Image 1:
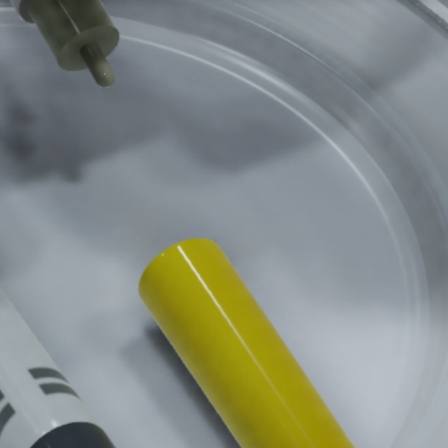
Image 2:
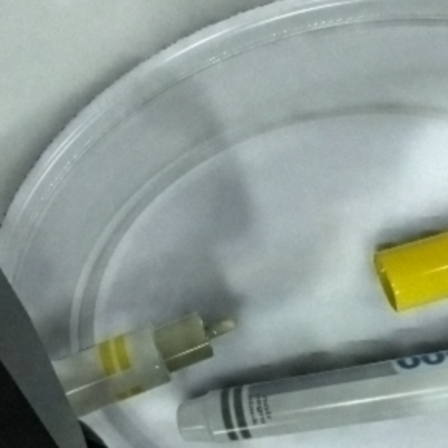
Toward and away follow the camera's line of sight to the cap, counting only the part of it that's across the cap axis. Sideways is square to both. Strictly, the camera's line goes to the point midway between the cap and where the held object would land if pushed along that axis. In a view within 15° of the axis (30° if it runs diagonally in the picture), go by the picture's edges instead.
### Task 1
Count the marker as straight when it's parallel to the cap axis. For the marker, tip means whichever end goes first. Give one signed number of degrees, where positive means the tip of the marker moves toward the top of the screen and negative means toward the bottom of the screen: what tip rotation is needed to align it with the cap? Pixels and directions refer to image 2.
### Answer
-5
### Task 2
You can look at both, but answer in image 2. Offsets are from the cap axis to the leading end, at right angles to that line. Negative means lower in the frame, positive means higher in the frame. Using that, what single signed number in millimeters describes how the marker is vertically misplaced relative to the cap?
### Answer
+0.7 mm
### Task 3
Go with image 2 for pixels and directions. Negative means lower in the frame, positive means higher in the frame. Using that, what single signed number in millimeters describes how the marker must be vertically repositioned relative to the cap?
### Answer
-0.7 mm
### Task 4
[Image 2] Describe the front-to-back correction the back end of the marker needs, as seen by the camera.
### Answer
Leaning away from the camera
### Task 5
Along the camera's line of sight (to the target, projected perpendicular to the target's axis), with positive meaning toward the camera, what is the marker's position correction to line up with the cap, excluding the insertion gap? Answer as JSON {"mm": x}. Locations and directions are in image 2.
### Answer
{"mm": -7.8}
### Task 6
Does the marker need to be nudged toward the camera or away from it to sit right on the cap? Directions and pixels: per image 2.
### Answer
Away from it
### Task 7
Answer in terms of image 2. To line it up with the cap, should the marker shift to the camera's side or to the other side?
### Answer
the other side
